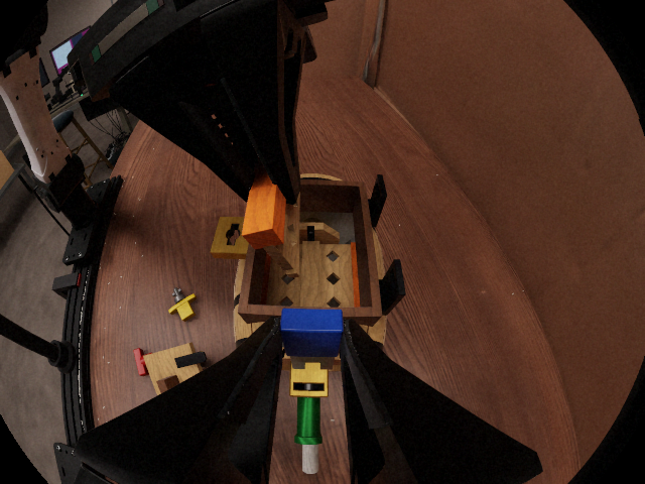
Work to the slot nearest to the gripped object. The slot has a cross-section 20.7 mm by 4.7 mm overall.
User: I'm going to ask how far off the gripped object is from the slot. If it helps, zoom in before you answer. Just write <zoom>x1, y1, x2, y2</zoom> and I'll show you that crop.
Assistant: <zoom>260, 290, 390, 420</zoom>
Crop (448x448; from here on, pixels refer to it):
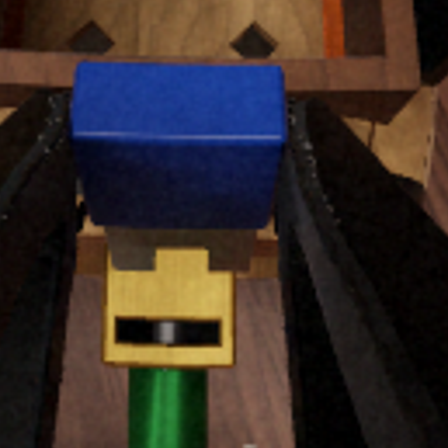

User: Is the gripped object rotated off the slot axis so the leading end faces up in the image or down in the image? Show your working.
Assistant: Leading end at (181, 266)
50 mm back along its center line: (178, 103)
If it were straight, that would be at (187, 223)
The difference has a component of 123.2 px up in the image
At about 9.73 px/mm, that's 123.2 / 9.73 = 12.7 mm
Its rear end leans asin(12.7 / 50) = 15° that way, so its leading end points down in the image
Answer: down

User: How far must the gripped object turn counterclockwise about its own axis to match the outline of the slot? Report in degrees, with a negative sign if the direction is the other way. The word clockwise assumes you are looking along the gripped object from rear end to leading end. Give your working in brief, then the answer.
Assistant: Across its leading end, its midline runs from (118, 264) to (245, 266)
Matched to the slot, that would run from (118, 265) to (245, 266)
So it's rolled about 0°
Answer: 0

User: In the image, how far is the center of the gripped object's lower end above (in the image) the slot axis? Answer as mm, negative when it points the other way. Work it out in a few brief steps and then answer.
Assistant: Leading end at (181, 266), slot at (168, 331)
Gap along the axis ≈ 53.9 mm
Pushed straight in, it lands at (178, 287)
Its miss has a component of 44.6 px up in the image
Scale that way ≈ 4.6 px/mm
Offset = 44.6 / 4.6 = 9.7 mm
Answer: 9.7

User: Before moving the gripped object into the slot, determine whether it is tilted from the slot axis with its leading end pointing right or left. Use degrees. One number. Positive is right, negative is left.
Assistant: 1

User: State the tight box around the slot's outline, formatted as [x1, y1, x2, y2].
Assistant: [116, 317, 220, 344]

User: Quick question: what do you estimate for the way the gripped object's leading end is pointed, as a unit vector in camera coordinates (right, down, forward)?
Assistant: [-0.03, 0.74, 0.67]

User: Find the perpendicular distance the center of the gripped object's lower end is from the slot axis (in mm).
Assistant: 9.9 mm
